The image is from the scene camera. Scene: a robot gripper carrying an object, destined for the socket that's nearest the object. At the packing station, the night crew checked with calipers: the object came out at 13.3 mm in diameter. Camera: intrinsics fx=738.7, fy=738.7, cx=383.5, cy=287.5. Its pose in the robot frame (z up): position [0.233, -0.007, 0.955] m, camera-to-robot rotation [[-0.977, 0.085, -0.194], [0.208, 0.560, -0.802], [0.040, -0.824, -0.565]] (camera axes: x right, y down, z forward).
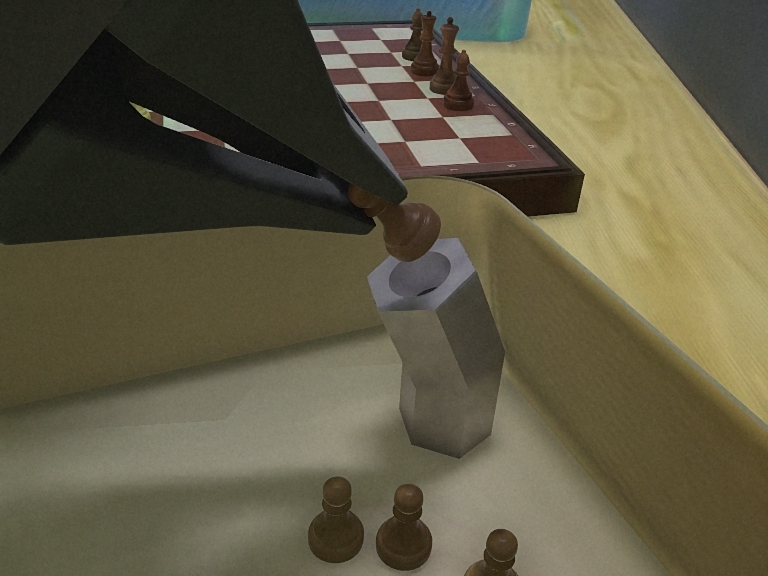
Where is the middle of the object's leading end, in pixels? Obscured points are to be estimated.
(418, 237)
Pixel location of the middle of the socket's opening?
(419, 273)
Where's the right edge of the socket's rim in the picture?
(449, 260)
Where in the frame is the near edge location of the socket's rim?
(427, 293)
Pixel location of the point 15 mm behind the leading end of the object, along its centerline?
(370, 198)
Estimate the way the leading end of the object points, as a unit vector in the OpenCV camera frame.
[0.67, 0.48, 0.57]
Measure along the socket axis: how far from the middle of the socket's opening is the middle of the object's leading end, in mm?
16.4 mm
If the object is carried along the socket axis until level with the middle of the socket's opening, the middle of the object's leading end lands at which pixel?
(439, 290)
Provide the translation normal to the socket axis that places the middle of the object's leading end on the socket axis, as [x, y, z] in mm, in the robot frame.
[2.6, -8.6, -0.7]
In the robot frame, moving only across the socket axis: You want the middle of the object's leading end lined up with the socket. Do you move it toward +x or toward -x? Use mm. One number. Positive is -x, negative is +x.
-2.6
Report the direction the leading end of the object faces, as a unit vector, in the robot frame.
[-0.72, -0.05, -0.69]
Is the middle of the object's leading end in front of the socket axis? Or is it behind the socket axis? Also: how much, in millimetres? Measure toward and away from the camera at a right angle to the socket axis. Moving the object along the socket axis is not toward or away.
In front, 8.5 mm
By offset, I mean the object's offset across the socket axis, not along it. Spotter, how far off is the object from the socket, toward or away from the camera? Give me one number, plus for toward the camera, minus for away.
+8.5 mm
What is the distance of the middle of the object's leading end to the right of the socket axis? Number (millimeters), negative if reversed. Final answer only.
2.9
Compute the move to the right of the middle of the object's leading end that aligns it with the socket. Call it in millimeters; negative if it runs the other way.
-2.9
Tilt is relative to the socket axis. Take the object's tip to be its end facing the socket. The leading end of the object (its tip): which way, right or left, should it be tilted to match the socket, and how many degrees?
Left, 23°
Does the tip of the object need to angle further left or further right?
Further left
